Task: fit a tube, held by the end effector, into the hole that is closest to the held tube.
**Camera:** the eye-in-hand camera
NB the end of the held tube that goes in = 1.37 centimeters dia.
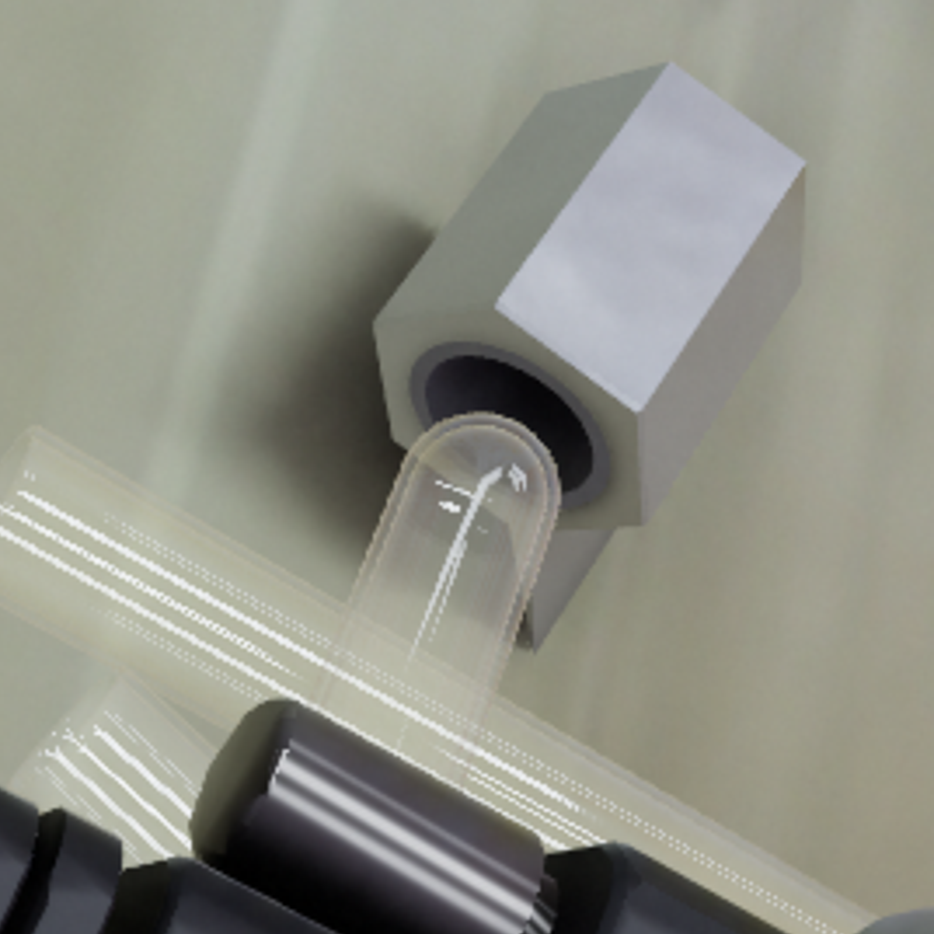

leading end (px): (502, 428)
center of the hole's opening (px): (507, 426)
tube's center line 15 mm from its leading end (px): (447, 577)
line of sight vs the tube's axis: 59°
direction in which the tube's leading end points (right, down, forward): [0.35, -0.86, 0.38]
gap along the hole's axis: 1 mm
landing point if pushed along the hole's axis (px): (508, 419)
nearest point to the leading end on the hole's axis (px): (501, 435)

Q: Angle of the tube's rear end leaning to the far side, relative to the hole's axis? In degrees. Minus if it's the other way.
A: 3

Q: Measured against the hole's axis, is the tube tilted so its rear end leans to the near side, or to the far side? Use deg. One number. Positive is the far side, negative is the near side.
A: 3

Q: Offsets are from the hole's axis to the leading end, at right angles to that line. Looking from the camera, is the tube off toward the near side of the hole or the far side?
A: Near side

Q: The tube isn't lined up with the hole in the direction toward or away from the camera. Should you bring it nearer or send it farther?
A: Farther
